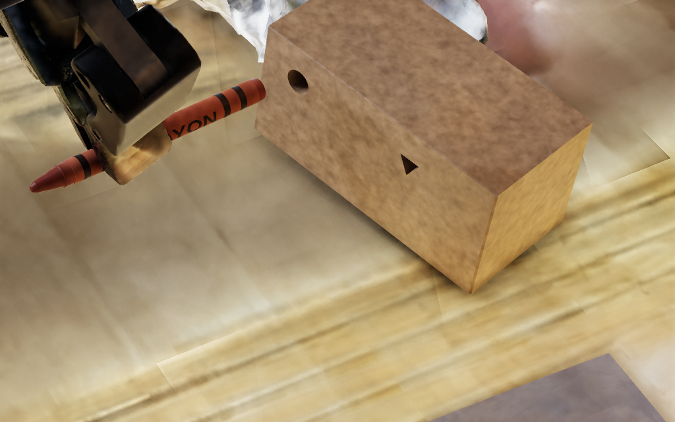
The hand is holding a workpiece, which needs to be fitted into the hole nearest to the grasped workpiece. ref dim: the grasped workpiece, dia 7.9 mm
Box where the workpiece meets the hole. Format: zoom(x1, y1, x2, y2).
zoom(160, 0, 330, 170)
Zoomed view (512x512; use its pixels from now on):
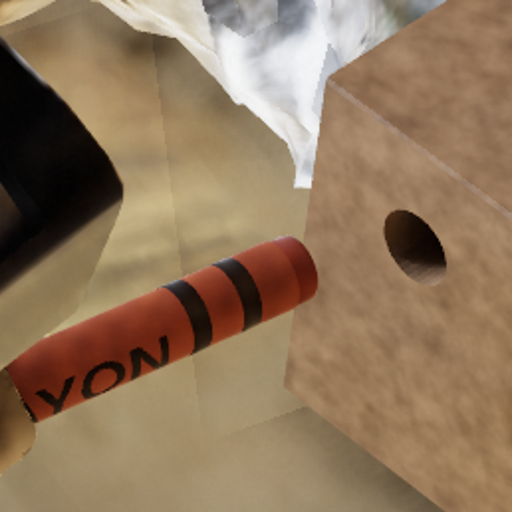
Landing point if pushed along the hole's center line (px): (395, 203)
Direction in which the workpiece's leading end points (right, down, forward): [0.79, -0.39, 0.47]
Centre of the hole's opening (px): (415, 247)
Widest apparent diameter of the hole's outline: 85 px
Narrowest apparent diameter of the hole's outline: 49 px
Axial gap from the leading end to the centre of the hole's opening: 14.9 mm
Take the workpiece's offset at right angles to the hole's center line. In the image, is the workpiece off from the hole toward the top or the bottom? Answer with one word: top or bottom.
top
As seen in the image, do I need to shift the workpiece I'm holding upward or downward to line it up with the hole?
downward
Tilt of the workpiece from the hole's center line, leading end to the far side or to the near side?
Near side
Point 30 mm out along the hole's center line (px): (223, 376)
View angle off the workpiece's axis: 62°
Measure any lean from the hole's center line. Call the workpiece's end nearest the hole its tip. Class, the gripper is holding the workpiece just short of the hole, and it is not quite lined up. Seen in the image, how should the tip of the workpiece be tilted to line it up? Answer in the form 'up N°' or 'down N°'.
up 9°
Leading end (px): (300, 265)
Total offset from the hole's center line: 5.4 mm
